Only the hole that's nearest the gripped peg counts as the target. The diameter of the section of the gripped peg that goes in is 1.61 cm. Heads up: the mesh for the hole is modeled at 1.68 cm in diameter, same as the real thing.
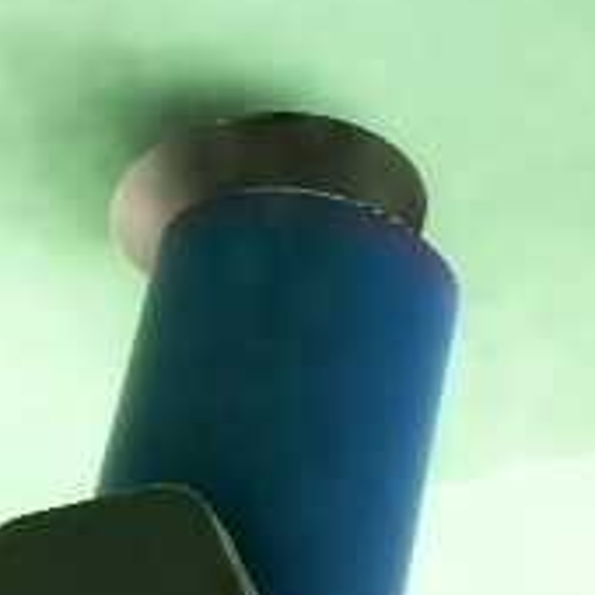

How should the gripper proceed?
Tilt the gripped peg's tail end 14° to the right and 4° toward the viewer, pivoting on its leading end. Move the gripped peg 1.9 mm to the left and 1.7 mm away from the viewer. Then guide it straight in.
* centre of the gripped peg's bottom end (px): (309, 271)
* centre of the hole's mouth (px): (269, 216)
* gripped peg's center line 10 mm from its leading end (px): (273, 437)
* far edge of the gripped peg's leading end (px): (316, 351)
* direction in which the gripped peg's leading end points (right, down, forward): [0.20, -0.85, 0.49]
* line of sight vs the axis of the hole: 52°
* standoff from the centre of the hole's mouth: 5.2 mm
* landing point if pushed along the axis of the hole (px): (303, 194)
